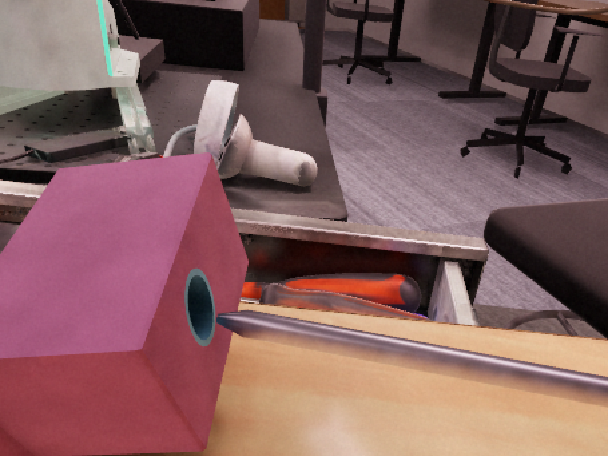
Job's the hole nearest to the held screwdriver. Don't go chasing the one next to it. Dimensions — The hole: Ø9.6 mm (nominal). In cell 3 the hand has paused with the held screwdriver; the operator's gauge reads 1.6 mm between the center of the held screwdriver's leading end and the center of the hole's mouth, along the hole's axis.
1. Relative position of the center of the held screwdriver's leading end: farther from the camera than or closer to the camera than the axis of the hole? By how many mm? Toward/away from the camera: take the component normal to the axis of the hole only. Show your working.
Leading end at [218, 318], hole at [201, 307]
Gap along the axis ≈ 1.6 mm
Pushed straight in, it lands at [208, 318]
Its miss has a component of 6.0 px farther from the camera
Scale that way ≈ 2.46 px/mm
Offset = 6.0 / 2.46 = 2.4 mm
=> farther, 2.4 mm
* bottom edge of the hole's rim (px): [204, 340]
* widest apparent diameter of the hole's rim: 65 px
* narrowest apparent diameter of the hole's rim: 24 px
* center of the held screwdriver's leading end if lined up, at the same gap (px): [211, 307]
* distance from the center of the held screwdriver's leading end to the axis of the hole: 3.0 mm
